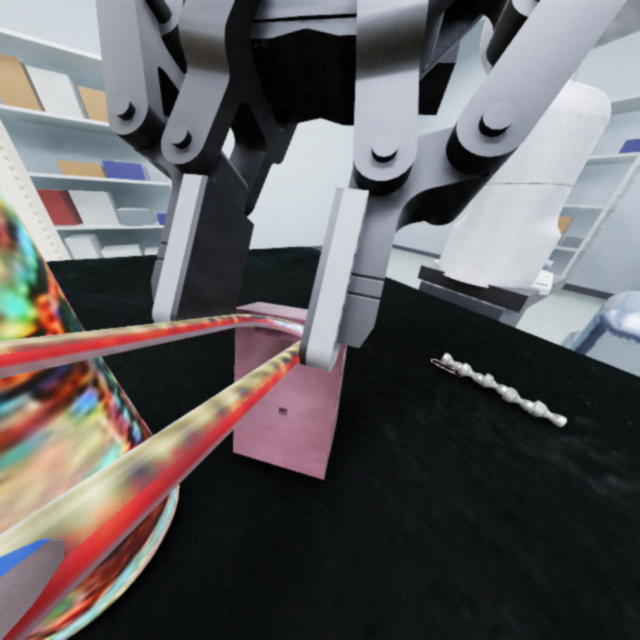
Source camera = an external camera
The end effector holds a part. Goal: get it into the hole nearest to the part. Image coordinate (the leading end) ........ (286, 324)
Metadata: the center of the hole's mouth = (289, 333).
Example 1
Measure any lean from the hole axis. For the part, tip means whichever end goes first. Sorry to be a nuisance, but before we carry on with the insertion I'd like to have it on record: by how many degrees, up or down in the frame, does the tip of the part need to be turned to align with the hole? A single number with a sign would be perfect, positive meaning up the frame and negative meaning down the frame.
+6°
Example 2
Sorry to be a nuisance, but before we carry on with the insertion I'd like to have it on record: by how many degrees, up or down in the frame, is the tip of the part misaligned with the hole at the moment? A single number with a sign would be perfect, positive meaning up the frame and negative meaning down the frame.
-6°
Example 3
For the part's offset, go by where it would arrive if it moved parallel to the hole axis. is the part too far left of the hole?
no
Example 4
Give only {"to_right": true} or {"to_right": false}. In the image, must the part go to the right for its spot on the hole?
{"to_right": false}
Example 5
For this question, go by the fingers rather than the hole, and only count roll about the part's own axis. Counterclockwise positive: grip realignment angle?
+2°
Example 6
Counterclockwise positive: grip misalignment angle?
-2°
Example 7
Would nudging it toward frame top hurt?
Yes
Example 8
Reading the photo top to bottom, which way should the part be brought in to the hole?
Toward the bottom
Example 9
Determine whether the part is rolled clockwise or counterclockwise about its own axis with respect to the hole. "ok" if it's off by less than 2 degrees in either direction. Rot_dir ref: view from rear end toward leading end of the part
Clockwise
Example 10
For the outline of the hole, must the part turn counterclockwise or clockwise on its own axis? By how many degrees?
4 degrees counterclockwise
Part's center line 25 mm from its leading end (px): (254, 337)
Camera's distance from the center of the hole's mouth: 8.4 cm
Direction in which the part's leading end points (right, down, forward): [0.17, -0.10, 0.98]
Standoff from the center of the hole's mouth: 0.005 m
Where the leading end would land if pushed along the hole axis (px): (291, 321)
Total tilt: 7 degrees
